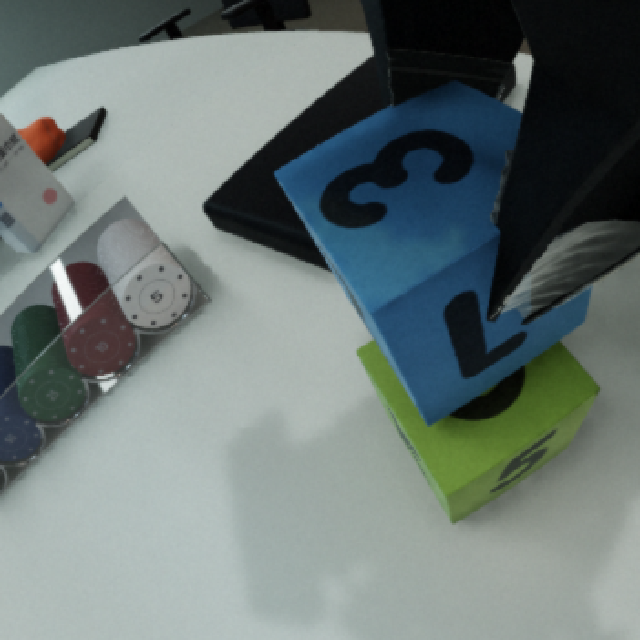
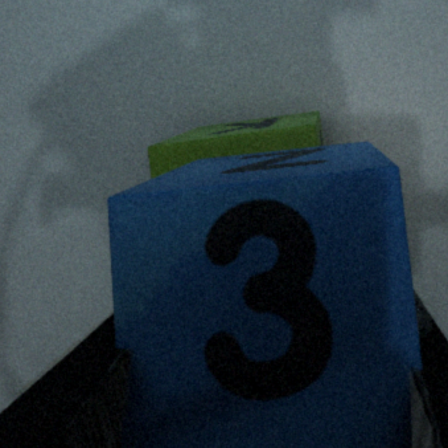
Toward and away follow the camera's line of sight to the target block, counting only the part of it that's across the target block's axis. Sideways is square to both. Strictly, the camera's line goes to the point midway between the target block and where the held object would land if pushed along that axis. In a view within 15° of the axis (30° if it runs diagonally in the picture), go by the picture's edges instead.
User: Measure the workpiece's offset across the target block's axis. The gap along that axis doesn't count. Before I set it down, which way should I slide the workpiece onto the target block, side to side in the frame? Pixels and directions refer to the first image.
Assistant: Right

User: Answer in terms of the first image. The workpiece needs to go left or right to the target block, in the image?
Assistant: Right

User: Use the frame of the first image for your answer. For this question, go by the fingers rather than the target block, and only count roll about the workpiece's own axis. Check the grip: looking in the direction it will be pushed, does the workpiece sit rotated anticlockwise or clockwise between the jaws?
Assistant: It sits rotated anticlockwise between the jaws.

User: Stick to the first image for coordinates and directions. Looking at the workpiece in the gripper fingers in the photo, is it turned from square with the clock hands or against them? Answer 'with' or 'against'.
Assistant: against

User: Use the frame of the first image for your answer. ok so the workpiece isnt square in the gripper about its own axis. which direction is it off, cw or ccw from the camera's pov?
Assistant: ccw

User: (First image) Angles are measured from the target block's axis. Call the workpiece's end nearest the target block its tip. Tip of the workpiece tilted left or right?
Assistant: Right

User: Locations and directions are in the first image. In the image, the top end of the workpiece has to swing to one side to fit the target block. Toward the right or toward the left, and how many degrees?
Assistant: Toward the right, 4°

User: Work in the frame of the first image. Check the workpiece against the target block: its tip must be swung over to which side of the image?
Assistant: Left

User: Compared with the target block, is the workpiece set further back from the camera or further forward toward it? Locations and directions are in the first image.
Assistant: Further back

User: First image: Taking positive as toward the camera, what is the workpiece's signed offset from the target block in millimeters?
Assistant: -15.5 mm

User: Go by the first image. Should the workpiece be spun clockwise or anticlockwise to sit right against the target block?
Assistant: anticlockwise

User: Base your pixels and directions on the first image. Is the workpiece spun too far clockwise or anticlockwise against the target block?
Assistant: clockwise
